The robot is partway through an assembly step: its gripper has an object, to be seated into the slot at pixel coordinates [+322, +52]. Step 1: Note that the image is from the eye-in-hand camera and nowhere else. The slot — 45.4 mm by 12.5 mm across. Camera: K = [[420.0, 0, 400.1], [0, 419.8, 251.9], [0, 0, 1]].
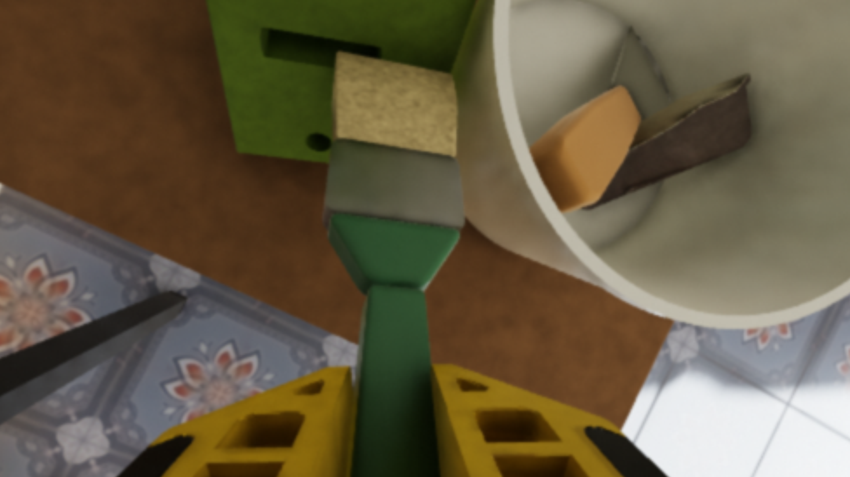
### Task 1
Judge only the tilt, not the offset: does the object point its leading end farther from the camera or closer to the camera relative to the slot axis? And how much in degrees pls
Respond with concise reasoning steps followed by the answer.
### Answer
Leading end at (394, 68)
50 mm back along its center line: (394, 167)
If it were straight, that would be at (396, 172)
The difference has a component of 4.6 px closer to the camera
At about 2.11 px/mm, that's 4.6 / 2.11 = 2.2 mm
Its back end leans asin(2.2 / 50) = 3° that way, so its leading end points farther from the camera
So: farther, 3°

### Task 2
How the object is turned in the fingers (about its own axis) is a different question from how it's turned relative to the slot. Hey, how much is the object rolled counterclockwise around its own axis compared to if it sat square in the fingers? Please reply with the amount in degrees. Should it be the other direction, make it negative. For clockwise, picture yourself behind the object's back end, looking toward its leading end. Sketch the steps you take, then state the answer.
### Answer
Across its leading end, its midline runs from (336, 56) to (450, 79)
Square in the fingers, that would run from (336, 68) to (453, 68)
So it's rolled about 12° clockwise
So: -12

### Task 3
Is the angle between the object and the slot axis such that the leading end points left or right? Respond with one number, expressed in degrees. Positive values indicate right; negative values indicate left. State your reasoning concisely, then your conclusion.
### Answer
Leading end at (394, 68)
50 mm back along its center line: (394, 167)
If it were straight, that would be at (396, 172)
The difference has a component of 3.0 px left
At about 3.17 px/mm, that's 3.0 / 3.17 = 0.9 mm
Its back end leans asin(0.9 / 50) = 1° that way, so its leading end points right
So: +1

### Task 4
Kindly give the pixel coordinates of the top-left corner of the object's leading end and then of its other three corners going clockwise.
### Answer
(336, 49), (453, 73), (448, 85), (335, 63)

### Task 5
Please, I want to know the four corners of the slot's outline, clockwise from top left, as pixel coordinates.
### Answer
(258, 26), (383, 47), (378, 75), (262, 56)

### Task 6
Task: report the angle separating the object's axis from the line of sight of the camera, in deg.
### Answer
35°

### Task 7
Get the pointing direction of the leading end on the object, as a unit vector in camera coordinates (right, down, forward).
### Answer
[0.00, -0.85, 0.53]

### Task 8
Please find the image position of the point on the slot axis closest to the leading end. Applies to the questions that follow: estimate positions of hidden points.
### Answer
(320, 67)

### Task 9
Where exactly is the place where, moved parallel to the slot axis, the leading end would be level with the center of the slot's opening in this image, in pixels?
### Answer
(394, 53)
